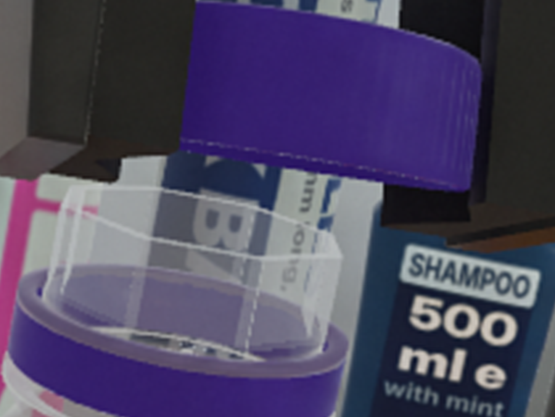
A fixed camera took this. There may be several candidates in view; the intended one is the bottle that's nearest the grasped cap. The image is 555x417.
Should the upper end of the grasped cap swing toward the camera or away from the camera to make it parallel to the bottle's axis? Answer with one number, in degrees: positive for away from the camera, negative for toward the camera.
-10
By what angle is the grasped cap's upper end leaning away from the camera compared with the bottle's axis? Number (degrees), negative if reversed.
10
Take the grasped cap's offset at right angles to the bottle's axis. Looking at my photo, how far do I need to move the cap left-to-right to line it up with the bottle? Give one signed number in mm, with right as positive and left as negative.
-6.9 mm
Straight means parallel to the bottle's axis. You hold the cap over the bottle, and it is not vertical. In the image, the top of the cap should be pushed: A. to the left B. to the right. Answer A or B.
B
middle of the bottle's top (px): [202, 220]
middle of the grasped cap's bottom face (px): [290, 163]
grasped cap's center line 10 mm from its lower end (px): [307, 55]
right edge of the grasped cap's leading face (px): [467, 191]
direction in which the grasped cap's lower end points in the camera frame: [-0.16, 0.99, -0.01]
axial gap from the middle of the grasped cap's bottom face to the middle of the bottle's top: 6.9 mm
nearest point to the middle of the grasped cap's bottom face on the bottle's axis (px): [216, 147]
